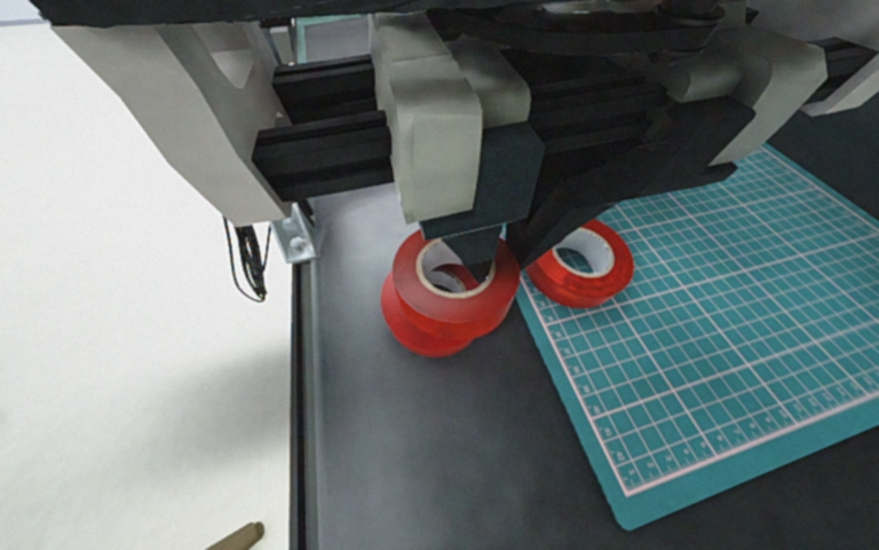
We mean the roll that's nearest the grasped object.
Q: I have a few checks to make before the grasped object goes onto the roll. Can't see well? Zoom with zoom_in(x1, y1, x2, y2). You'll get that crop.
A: zoom_in(320, 170, 600, 450)
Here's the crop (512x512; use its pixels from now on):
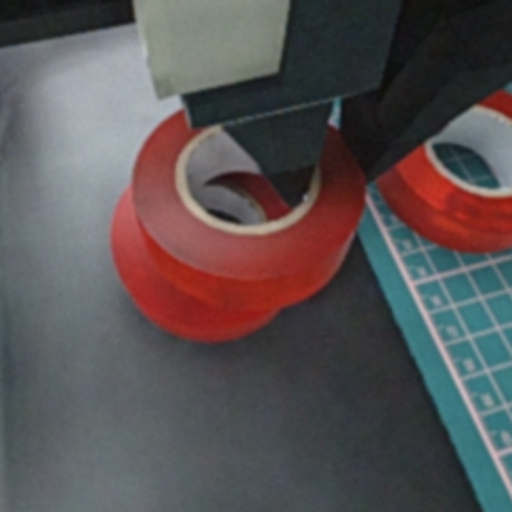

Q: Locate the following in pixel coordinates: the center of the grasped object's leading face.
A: (245, 213)

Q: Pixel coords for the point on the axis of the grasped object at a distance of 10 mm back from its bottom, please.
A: (246, 192)

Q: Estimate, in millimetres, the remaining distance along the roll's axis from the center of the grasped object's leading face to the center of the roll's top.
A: 8.3 mm

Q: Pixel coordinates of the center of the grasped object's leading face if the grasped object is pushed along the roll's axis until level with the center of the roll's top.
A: (243, 225)

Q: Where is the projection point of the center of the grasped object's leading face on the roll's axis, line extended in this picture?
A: (209, 215)

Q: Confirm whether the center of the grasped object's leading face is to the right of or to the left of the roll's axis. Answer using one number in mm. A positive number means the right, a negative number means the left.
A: +10.2

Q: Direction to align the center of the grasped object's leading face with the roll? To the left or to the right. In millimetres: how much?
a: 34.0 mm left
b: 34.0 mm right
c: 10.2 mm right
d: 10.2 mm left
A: d

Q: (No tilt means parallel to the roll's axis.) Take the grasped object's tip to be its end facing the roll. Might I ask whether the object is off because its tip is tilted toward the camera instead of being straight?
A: Yes

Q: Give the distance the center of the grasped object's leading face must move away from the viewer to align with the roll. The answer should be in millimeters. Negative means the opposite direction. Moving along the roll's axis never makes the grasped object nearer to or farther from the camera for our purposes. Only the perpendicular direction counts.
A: -1.7
